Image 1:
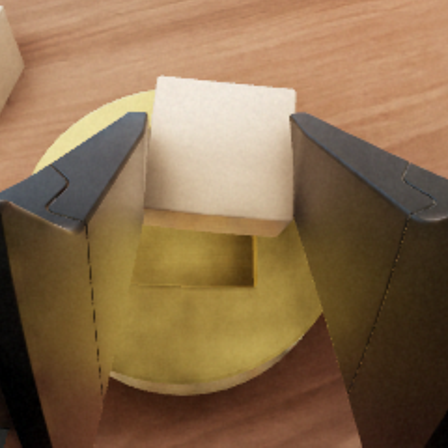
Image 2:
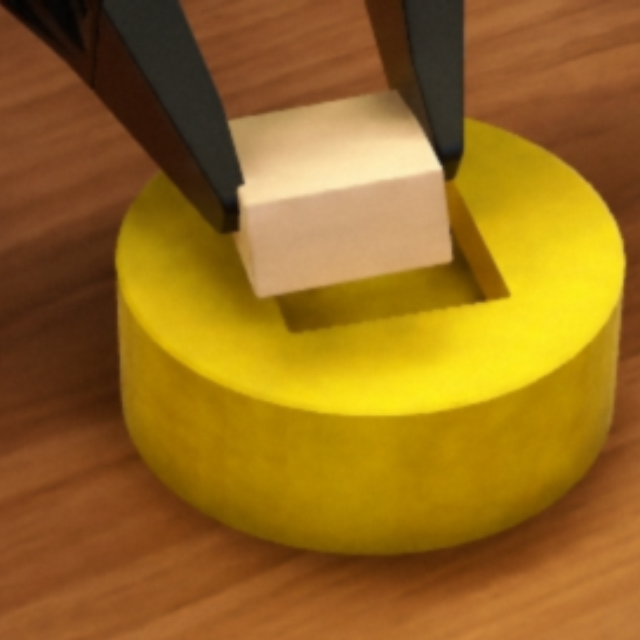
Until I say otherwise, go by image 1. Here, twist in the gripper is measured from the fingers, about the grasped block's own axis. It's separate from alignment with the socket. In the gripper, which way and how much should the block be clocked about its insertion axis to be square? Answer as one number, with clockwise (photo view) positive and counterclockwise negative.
-5.9°

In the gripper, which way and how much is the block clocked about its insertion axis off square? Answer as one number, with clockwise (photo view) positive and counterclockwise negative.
5.9°

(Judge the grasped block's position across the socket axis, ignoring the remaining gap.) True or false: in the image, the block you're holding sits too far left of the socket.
False

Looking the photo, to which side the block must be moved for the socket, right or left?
Left

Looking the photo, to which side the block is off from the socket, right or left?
Right

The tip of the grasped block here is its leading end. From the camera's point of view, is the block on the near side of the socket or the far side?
The far side.

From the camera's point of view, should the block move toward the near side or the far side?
Toward the near side.

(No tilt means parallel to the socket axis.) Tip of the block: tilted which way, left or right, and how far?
3.4° to the left

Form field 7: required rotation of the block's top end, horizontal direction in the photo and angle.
Left, 3.4°

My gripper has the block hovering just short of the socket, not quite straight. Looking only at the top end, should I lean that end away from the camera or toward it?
Away from the camera.

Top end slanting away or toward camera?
toward

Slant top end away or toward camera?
away

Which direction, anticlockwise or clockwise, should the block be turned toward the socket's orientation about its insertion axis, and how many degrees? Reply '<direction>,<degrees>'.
anticlockwise,3.8

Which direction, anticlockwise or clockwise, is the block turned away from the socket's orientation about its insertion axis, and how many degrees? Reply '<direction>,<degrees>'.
clockwise,3.8
